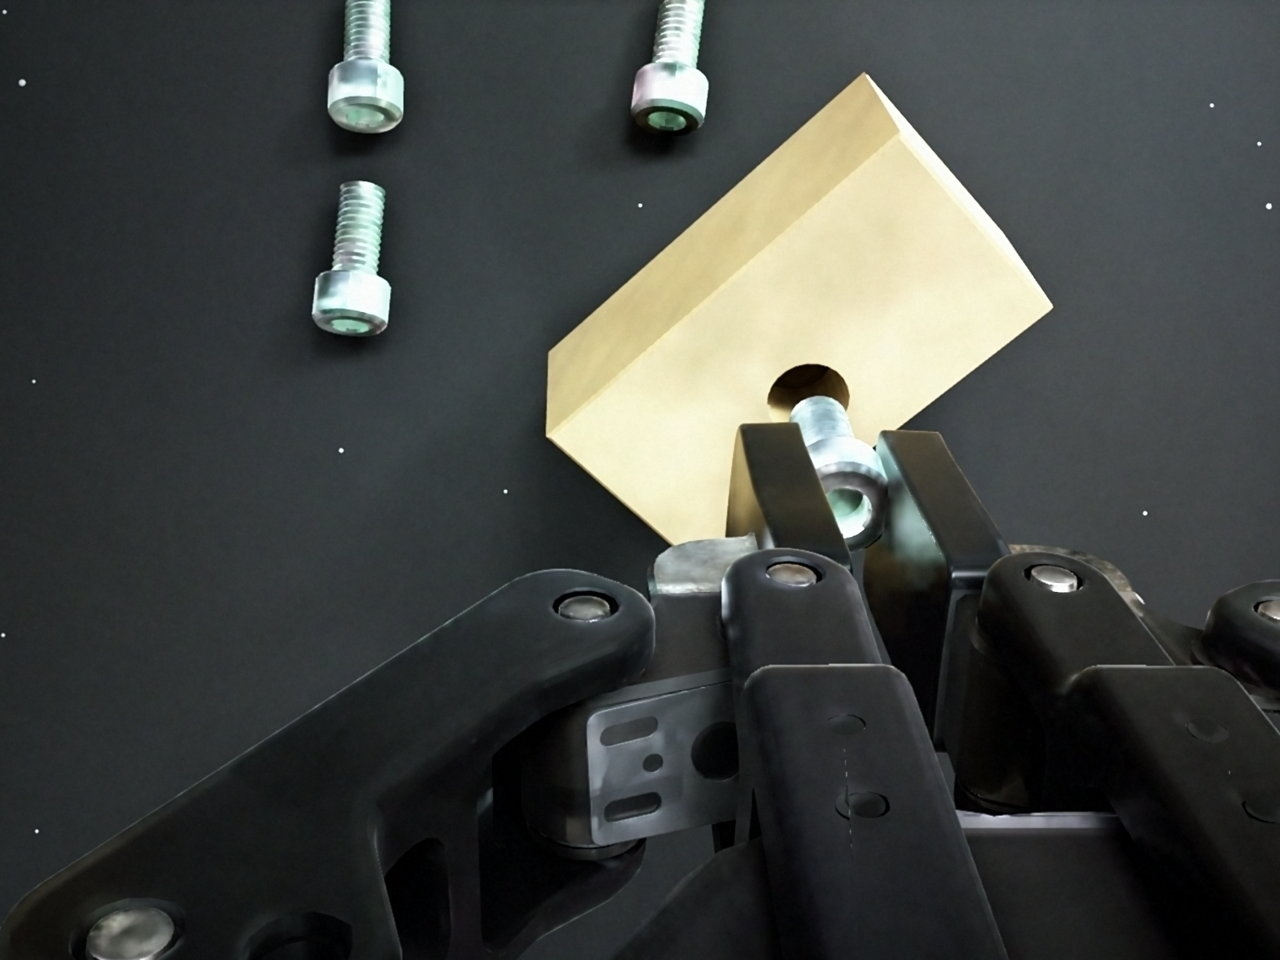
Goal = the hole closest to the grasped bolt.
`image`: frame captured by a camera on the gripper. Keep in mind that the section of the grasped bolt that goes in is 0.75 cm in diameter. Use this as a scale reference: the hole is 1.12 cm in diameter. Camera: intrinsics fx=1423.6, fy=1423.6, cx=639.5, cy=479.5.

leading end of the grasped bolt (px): (817, 423)

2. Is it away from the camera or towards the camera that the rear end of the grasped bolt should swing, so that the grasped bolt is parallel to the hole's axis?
away

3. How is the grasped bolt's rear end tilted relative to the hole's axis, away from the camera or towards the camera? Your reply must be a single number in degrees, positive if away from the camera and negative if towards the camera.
-5
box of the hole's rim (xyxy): [766, 363, 850, 436]
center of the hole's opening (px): (808, 400)
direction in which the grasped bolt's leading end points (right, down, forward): [-0.01, -0.46, 0.89]

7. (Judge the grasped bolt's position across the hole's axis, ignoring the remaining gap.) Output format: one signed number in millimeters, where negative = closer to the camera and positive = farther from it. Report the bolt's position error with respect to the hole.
-1.9

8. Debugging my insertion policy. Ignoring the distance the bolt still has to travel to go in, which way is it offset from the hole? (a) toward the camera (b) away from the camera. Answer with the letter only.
a
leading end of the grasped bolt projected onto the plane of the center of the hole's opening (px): (807, 387)
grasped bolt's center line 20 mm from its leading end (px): (838, 496)
